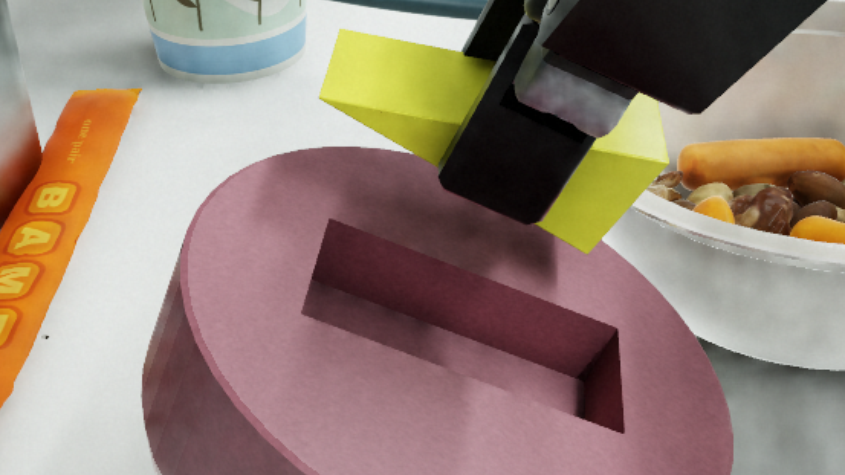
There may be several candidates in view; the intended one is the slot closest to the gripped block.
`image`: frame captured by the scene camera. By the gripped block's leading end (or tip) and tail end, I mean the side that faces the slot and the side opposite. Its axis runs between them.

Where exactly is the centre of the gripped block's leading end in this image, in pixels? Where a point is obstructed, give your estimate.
(460, 140)

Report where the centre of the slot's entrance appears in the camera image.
(470, 321)

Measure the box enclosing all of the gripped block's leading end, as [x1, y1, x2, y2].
[316, 29, 586, 256]

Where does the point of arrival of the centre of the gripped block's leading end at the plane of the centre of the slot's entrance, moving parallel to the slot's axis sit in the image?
(429, 205)

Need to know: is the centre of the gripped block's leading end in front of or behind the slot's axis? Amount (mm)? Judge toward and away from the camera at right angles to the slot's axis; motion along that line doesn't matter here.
behind, 30.0 mm

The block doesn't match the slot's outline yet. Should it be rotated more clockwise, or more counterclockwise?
It should be rotated more clockwise.

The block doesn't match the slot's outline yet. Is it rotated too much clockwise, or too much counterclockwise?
It's rotated too much counterclockwise.

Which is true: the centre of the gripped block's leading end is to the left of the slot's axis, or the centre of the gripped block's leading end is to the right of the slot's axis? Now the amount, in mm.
left, 17.5 mm

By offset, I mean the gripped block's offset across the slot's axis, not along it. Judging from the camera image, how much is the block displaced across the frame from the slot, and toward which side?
17.5 mm toward the left

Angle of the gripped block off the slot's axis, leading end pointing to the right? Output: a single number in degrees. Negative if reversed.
-11

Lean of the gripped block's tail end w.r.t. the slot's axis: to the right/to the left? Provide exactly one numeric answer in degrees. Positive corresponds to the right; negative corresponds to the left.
11

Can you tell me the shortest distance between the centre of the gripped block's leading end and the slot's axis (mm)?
34.7 mm
